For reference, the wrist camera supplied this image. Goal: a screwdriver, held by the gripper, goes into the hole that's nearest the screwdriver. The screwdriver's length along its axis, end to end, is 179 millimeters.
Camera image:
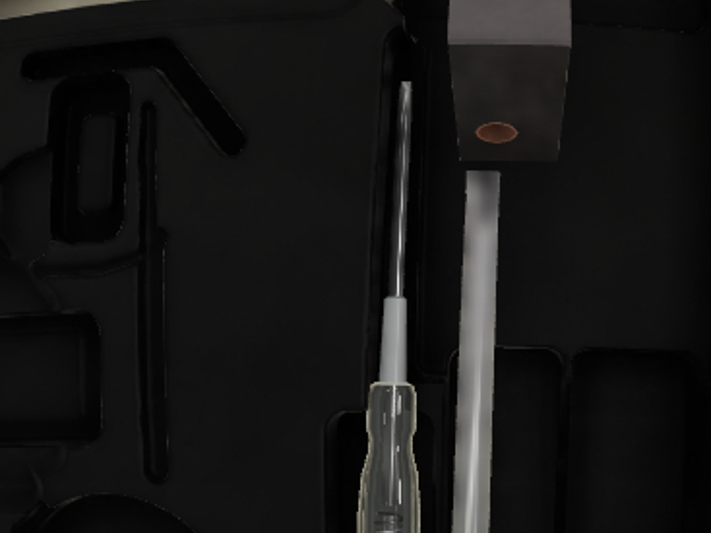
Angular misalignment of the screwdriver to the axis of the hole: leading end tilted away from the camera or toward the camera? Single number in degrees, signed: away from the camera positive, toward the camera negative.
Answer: 3
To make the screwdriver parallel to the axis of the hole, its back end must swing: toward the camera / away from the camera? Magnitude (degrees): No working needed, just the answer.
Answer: 3° away
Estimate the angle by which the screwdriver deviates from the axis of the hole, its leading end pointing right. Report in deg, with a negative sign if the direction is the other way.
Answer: 1
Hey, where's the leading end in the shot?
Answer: (483, 172)
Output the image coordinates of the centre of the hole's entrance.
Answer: (496, 132)
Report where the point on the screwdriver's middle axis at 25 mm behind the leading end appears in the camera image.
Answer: (477, 321)
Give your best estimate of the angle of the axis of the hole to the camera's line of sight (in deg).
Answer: 60
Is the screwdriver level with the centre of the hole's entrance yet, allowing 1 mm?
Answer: No
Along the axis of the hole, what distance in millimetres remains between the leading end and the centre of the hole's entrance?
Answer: 7 mm
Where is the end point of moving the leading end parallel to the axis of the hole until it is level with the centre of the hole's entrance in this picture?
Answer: (484, 132)
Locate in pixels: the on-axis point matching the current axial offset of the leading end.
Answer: (495, 172)
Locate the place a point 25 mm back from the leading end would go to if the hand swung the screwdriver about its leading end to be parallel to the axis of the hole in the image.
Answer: (480, 324)
